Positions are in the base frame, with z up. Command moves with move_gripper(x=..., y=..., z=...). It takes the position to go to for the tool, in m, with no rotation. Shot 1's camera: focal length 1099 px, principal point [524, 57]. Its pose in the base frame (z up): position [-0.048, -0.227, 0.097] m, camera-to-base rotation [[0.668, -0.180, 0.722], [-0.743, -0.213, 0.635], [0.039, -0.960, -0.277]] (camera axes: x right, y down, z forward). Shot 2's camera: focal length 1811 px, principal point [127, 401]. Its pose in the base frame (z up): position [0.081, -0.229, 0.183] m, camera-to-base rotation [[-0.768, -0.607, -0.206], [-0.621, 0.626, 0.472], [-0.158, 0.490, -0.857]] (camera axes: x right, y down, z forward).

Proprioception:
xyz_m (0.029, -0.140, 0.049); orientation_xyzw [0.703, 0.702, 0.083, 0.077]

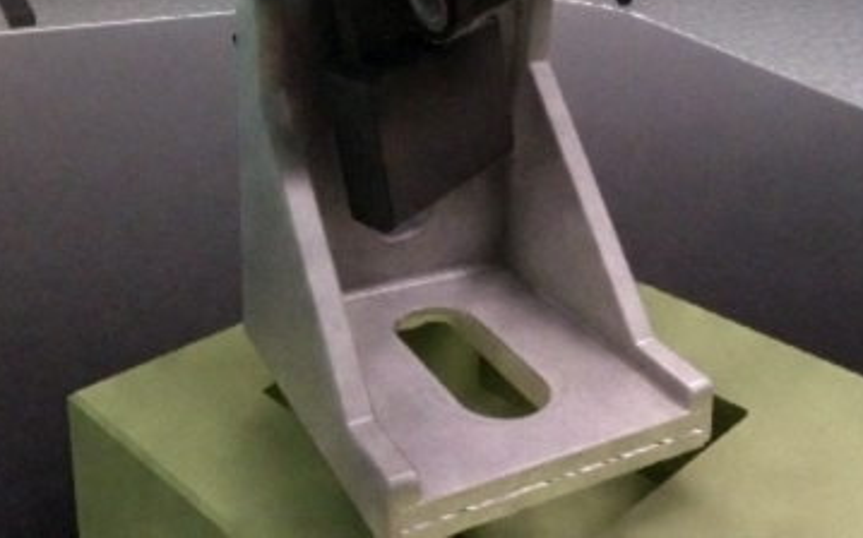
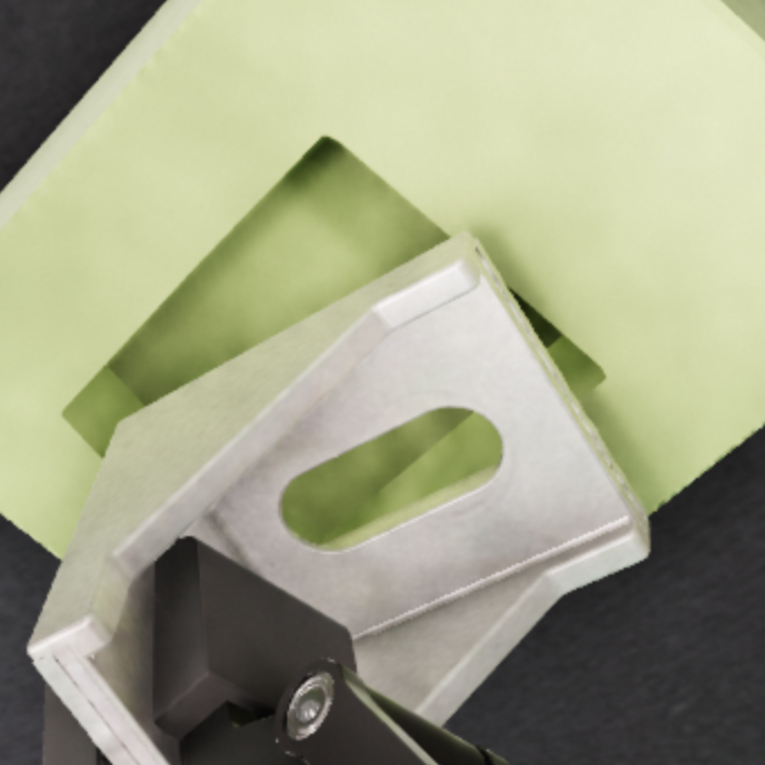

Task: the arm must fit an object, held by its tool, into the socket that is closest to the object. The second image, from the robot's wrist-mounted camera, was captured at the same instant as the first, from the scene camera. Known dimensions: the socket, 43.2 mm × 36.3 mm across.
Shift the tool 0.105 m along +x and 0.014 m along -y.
move_gripper(x=0.134, y=-0.154, z=0.049)

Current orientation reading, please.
[0.703, 0.702, 0.083, 0.077]

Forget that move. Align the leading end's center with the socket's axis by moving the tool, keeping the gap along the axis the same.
move_gripper(x=0.036, y=-0.139, z=0.049)
